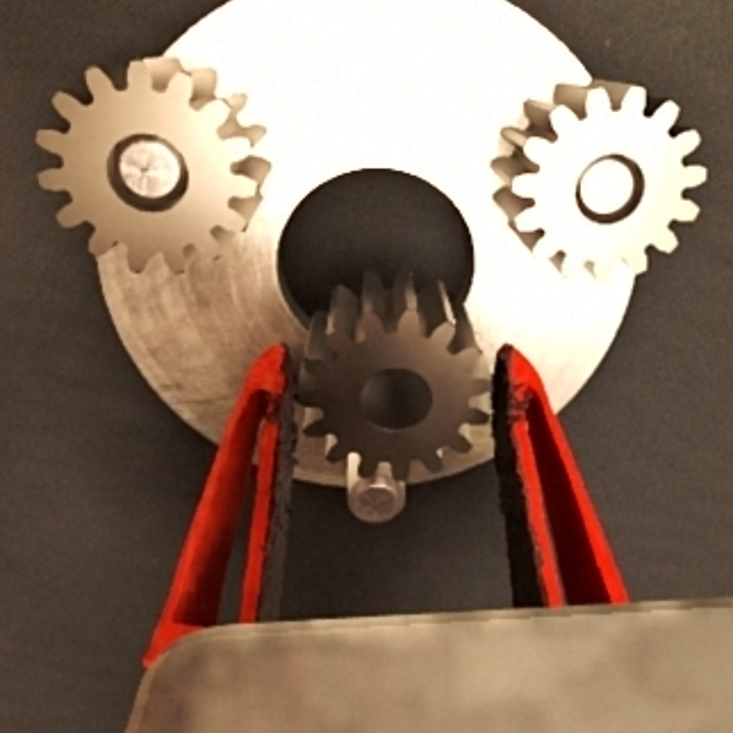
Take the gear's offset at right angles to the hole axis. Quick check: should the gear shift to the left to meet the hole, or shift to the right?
It should shift to the left.

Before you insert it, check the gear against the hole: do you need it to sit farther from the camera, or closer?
Closer
